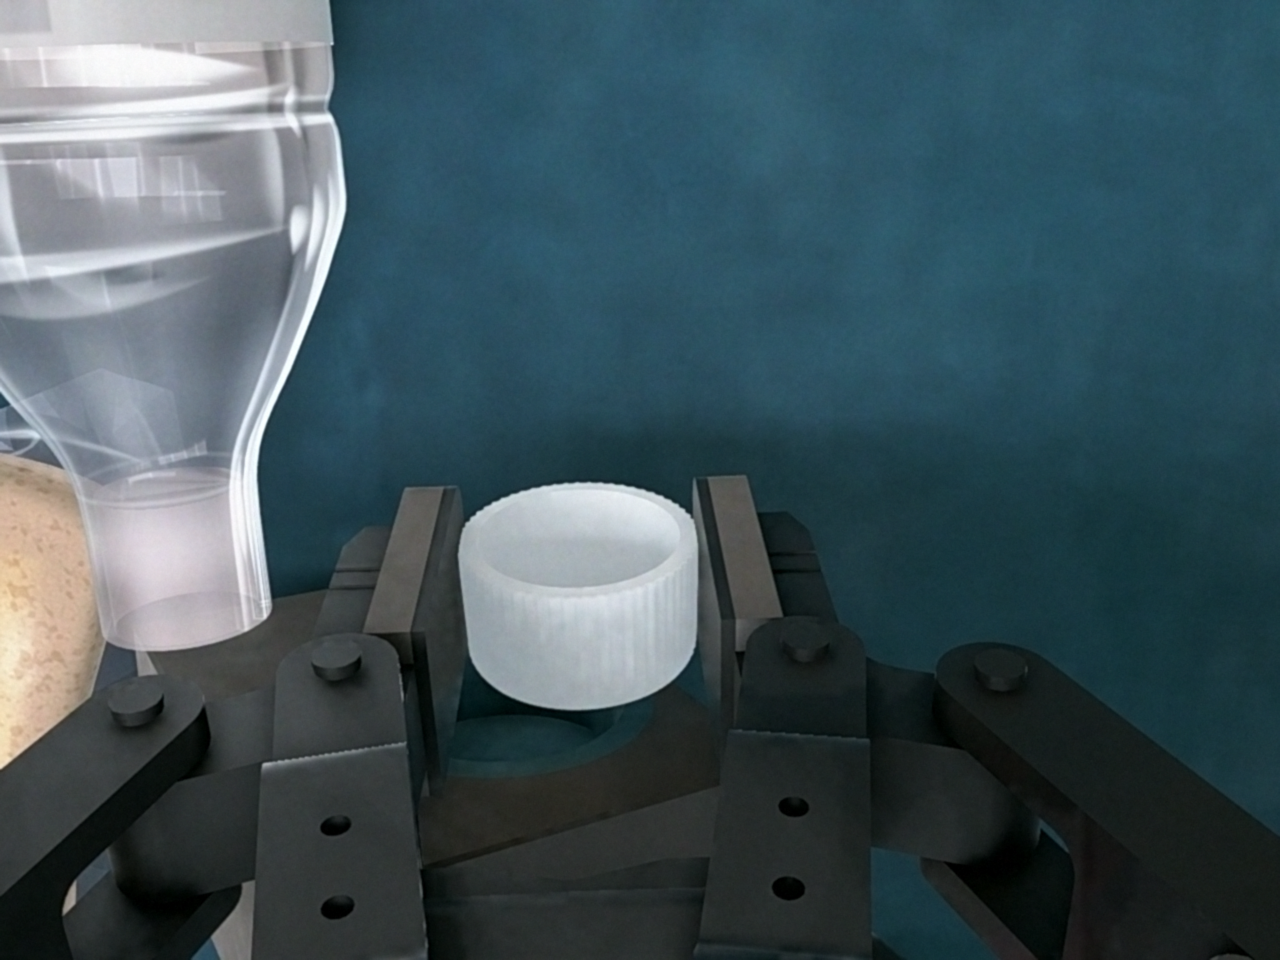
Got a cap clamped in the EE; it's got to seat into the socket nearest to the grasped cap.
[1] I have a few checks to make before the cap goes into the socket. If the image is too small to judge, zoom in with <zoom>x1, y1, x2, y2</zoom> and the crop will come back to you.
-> <zoom>190, 200, 950, 960</zoom>
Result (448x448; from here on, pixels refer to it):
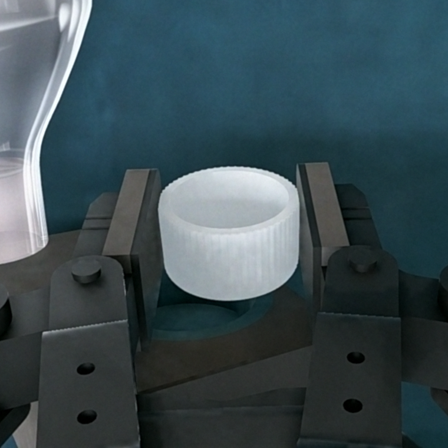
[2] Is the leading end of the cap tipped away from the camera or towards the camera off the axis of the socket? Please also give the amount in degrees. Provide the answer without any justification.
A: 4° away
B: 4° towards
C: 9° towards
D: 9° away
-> D
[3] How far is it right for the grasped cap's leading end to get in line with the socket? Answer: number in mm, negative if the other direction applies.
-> -11.0
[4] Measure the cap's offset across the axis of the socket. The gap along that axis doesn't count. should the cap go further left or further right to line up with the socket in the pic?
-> further left
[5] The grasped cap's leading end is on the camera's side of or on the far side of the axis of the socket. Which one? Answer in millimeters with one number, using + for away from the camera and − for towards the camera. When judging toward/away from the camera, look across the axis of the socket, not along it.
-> -3.3
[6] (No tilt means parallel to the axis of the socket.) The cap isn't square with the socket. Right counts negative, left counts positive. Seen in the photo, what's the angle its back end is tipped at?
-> 2°
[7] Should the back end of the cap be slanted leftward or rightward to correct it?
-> It should be slanted rightward.
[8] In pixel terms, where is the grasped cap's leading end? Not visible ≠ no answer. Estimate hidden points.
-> (231, 264)
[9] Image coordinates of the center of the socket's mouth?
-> (184, 296)
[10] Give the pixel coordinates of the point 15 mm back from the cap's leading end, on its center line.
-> (229, 207)
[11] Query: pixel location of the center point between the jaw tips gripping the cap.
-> (229, 217)
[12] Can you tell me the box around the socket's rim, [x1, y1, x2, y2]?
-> [112, 266, 255, 331]
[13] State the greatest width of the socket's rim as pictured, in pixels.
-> 143 px
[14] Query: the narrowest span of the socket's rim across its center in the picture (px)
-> 64 px
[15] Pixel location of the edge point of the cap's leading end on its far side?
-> (229, 230)
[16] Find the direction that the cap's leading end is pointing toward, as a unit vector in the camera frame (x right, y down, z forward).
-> [0.02, 0.90, 0.44]
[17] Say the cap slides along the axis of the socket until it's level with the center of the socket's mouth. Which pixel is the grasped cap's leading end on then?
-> (232, 300)
